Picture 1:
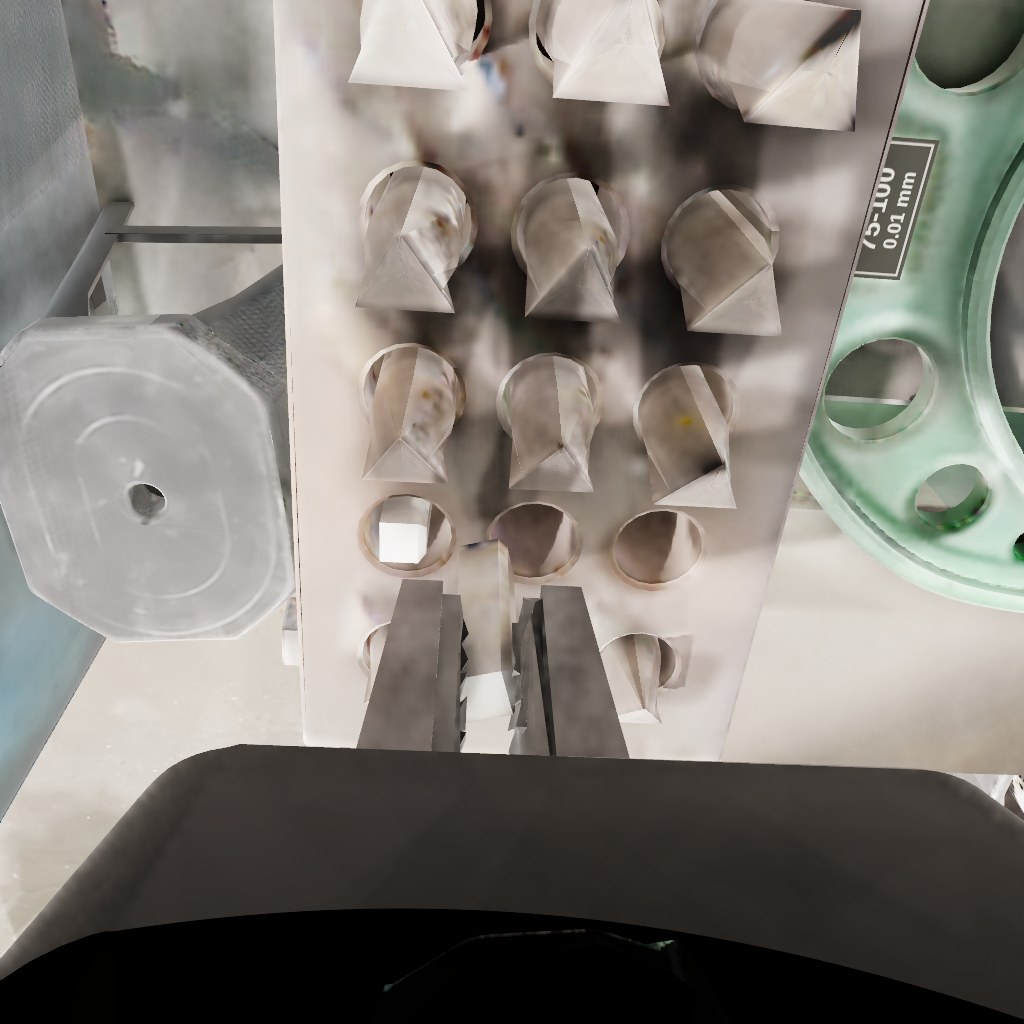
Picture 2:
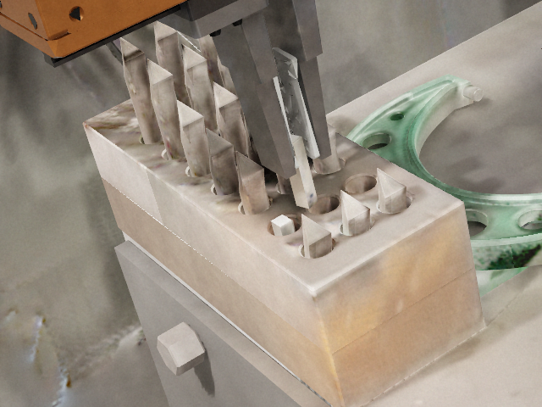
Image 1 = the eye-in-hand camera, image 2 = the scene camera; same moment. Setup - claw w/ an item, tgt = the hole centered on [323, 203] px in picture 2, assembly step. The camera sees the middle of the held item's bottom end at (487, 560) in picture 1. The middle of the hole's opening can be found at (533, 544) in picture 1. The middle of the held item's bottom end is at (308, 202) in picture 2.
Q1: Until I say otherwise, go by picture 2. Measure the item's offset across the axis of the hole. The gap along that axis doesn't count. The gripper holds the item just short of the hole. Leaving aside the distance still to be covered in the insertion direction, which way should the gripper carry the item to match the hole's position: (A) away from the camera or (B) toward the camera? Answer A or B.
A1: A

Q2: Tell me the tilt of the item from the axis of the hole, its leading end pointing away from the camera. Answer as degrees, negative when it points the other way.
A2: -1

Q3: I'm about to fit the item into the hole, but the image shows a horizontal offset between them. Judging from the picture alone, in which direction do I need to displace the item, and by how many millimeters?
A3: Right, 5.2 mm.

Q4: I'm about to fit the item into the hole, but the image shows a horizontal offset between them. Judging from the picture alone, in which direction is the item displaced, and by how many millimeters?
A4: Left, 5.2 mm.

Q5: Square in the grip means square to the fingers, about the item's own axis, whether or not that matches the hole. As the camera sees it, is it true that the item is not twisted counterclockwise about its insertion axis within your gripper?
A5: No

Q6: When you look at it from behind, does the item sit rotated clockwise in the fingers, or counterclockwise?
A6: counterclockwise
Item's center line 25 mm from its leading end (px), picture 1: (488, 686)
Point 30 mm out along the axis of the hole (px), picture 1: (543, 696)
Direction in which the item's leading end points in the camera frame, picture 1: [-0.02, -0.49, 0.87]
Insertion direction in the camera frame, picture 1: [-0.02, -0.51, 0.86]
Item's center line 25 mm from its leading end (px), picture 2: (292, 142)
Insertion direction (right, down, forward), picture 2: [0.22, 0.82, 0.52]
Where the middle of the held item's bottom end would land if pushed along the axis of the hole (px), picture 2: (310, 211)
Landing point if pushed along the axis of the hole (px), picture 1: (488, 544)

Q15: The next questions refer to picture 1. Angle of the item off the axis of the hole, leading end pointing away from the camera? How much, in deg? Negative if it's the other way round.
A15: 1
